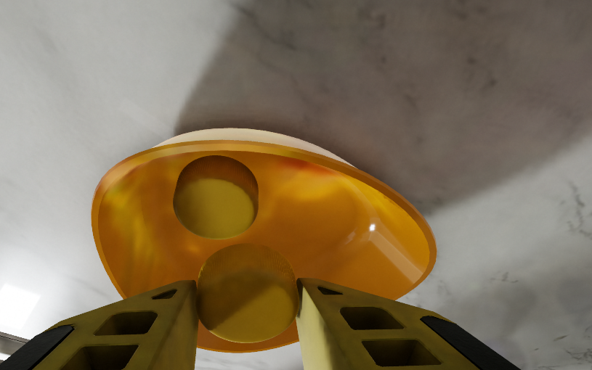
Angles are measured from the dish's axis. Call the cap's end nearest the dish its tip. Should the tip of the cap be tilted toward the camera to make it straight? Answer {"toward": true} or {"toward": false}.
{"toward": true}
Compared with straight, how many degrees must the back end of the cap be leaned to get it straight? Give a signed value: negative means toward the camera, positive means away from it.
+10°
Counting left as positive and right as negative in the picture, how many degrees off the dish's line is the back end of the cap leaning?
-2°
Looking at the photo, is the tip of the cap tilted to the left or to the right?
To the left.
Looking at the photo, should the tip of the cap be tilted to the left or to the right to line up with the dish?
To the right.
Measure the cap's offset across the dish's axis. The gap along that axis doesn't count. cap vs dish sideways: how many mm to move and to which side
4.2 mm, right
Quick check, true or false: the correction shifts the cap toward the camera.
False
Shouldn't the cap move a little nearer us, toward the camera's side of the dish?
No
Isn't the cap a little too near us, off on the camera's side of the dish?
Yes
